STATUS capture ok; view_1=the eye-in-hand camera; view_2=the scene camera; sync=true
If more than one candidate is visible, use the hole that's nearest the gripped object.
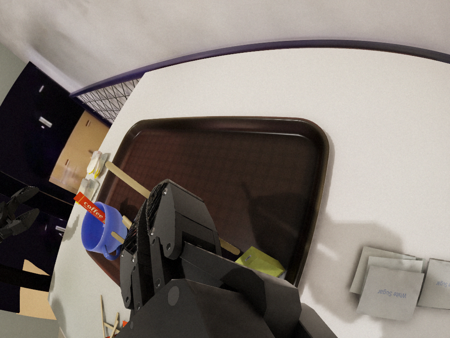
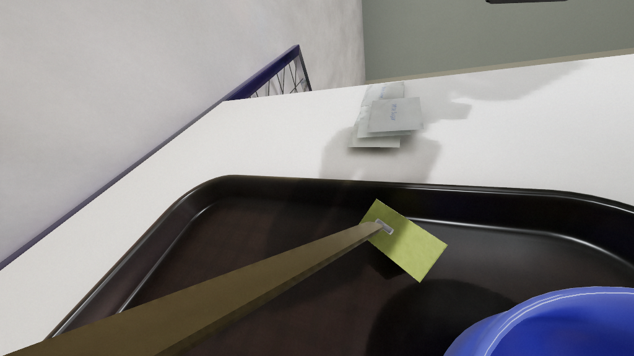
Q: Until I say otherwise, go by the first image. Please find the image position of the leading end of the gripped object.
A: [239, 253]
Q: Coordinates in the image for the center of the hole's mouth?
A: [248, 258]
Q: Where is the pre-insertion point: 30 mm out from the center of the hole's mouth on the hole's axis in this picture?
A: [225, 245]
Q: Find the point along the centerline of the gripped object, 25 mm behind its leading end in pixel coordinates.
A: [217, 240]
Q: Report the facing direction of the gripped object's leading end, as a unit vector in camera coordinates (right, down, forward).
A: [0.78, 0.59, 0.21]
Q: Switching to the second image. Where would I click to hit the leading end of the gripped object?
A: [376, 224]
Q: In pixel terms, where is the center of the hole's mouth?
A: [383, 226]
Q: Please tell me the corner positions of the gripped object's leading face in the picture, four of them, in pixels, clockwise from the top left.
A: [370, 221], [384, 225], [383, 228], [369, 224]
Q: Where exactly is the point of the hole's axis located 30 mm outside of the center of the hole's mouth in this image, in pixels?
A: [362, 222]
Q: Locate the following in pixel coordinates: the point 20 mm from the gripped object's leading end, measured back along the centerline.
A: [356, 234]
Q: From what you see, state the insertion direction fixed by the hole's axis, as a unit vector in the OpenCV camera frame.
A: [0.50, 0.25, 0.83]
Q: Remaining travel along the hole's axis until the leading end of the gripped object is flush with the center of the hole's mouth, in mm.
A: 12.4 mm
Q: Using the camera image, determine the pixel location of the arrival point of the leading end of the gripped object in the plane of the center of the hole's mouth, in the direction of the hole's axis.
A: [383, 226]
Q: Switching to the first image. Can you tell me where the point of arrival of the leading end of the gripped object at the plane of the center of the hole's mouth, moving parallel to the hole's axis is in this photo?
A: [248, 258]
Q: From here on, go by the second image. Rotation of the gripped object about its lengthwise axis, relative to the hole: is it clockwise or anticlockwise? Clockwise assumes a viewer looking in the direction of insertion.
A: Anticlockwise
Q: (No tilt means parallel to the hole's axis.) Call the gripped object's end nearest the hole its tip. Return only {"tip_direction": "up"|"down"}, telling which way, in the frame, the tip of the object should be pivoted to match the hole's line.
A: {"tip_direction": "down"}
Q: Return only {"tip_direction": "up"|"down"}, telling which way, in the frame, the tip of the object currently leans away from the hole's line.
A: {"tip_direction": "up"}
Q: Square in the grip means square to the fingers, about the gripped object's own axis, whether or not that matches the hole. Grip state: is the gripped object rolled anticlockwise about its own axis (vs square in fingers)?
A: Yes
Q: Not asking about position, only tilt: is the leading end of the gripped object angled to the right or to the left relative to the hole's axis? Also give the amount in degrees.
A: 3.7 deg right
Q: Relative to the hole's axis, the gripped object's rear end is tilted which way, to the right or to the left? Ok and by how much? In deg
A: 3.7 deg left
